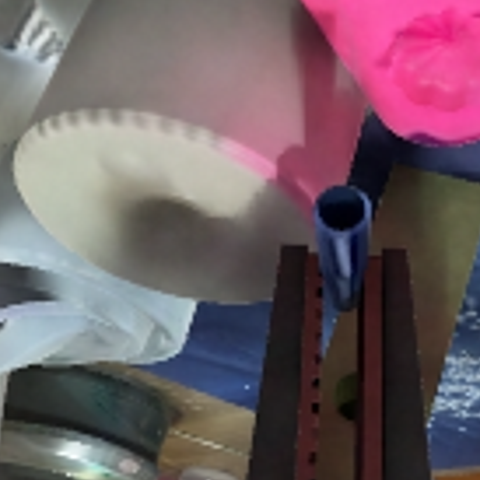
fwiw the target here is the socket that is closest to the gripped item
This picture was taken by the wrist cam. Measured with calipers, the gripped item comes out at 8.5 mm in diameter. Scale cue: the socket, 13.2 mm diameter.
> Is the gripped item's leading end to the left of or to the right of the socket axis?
left

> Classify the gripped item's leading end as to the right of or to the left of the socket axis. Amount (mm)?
left, 4.4 mm

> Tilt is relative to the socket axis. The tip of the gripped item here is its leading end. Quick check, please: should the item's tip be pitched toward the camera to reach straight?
Yes

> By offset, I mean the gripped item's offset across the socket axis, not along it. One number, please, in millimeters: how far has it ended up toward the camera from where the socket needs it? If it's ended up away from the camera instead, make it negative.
-5.8 mm

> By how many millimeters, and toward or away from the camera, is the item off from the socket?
5.8 mm away from the camera.

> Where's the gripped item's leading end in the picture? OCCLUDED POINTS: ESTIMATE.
(345,299)

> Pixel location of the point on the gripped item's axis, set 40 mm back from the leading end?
(341,209)

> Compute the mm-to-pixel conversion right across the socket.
4.0

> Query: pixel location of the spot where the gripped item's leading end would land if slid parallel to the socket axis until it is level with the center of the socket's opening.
(343,374)
